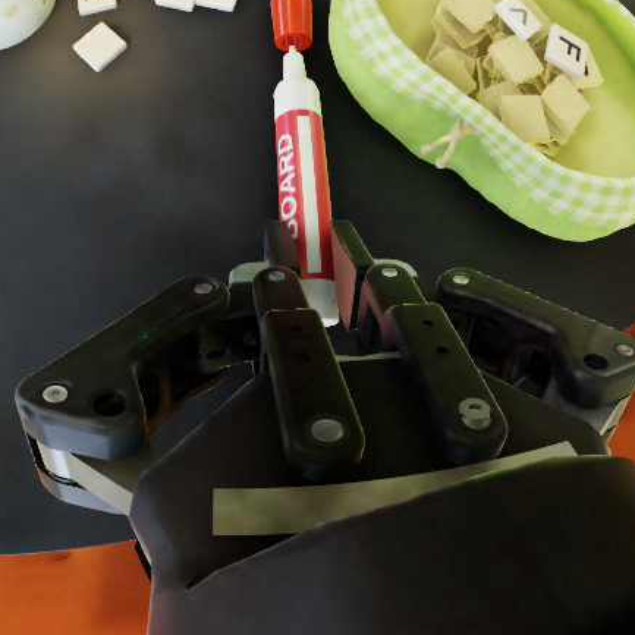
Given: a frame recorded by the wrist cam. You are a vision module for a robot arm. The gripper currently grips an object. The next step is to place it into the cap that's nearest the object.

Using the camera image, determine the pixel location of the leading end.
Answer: [292, 46]
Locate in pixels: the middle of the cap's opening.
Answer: [293, 42]
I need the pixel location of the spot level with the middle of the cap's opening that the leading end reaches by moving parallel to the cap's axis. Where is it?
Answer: [291, 37]
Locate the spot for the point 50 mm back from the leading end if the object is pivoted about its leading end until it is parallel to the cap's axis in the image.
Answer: [297, 158]
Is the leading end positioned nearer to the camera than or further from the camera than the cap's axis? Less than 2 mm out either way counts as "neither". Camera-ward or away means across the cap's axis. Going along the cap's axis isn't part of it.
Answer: Nearer
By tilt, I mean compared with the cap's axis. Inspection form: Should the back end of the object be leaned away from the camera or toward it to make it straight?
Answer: The back end should be leaned 10° away from the camera.
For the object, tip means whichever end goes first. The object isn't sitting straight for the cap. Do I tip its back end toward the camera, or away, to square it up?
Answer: Away
